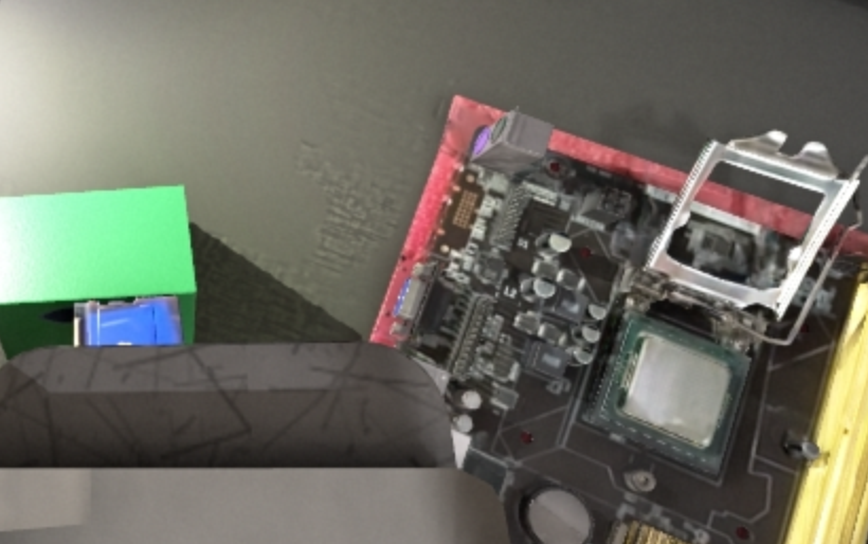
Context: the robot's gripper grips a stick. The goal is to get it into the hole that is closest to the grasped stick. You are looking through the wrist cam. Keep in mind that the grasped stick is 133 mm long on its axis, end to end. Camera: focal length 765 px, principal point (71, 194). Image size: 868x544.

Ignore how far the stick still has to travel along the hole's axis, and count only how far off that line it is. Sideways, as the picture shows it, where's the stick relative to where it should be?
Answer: Too far right

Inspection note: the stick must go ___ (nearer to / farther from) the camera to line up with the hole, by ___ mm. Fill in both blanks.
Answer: Farther from, 13 mm

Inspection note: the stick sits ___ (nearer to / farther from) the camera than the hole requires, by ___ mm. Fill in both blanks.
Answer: Nearer to, 13 mm

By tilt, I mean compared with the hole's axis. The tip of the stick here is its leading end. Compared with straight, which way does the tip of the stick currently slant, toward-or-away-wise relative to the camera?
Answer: Away from the camera

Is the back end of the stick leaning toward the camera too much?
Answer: Yes
